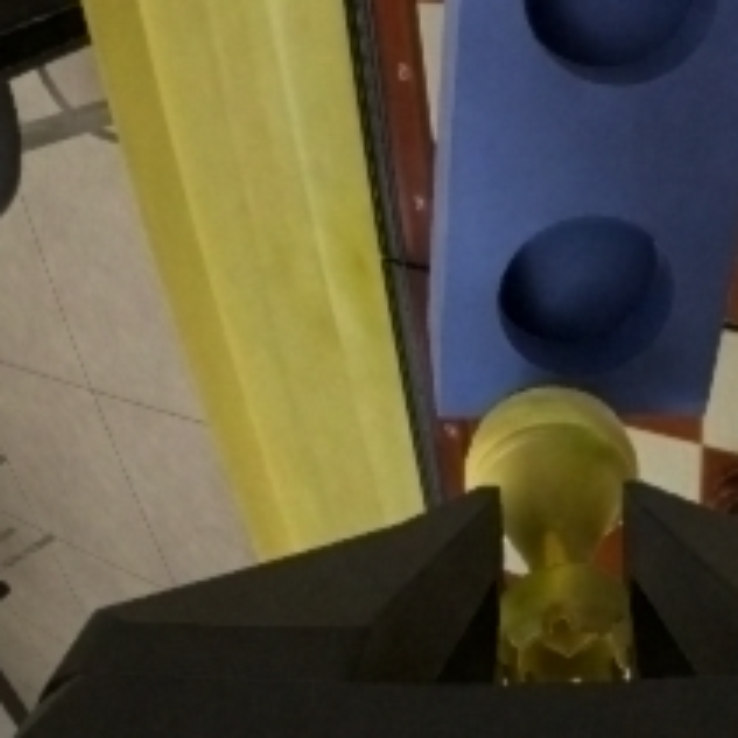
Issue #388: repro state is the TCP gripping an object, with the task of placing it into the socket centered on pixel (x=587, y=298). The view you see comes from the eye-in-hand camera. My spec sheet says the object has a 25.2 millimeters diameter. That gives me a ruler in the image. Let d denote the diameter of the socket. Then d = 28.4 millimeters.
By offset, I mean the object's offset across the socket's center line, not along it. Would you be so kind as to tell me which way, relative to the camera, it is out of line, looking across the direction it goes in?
Away from the camera

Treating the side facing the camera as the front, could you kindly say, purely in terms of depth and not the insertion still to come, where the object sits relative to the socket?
Behind it

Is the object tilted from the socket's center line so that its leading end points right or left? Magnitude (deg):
right, 6°

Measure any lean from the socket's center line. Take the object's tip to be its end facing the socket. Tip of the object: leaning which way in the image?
Right
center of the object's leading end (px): [549, 447]
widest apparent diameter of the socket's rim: 179 px
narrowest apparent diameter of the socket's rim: 156 px
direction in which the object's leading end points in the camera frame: [-0.04, -0.54, 0.84]
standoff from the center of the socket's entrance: 17.0 mm
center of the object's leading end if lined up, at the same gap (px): [608, 351]
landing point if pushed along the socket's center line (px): [533, 388]
